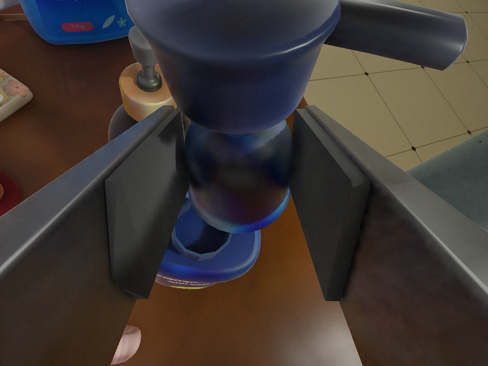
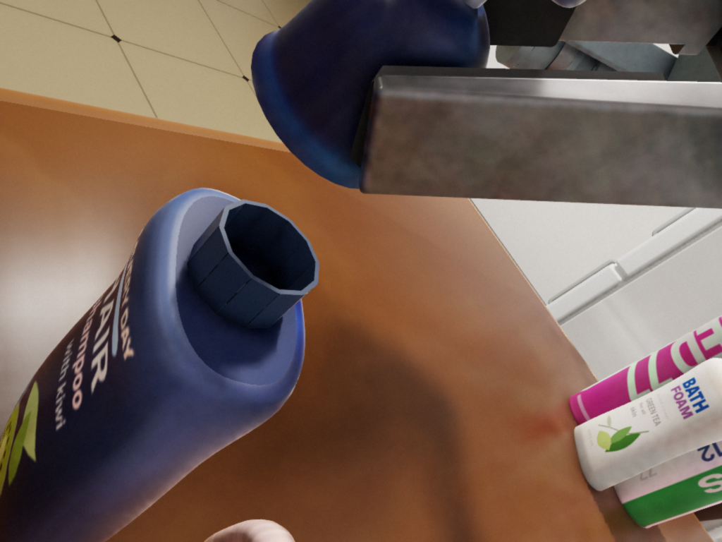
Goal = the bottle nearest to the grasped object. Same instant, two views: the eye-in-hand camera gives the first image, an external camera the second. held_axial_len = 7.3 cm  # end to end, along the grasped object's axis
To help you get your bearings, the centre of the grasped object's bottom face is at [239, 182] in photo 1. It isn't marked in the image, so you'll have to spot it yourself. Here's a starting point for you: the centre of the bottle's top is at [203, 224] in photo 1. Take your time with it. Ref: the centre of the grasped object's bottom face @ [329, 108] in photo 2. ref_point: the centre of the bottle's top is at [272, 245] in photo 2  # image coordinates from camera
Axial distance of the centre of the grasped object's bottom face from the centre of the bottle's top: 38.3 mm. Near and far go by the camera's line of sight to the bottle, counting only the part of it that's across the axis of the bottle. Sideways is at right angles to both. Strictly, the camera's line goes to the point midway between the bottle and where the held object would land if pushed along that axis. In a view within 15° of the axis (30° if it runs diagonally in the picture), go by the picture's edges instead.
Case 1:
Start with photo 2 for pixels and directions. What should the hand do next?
Swing the grasped object's top 7° left and 14° to the far side, pivoting on its leading end. Shift the grasped object 12 mm right and 2 mm to the near side. Then guide it straight on.
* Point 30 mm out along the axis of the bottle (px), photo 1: [213, 206]
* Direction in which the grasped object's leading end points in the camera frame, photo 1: [-0.01, 0.43, 0.90]
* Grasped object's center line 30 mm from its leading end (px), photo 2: [425, 21]
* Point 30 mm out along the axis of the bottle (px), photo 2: [342, 171]
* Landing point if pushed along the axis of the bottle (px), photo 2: [241, 211]
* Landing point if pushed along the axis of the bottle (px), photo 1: [221, 210]
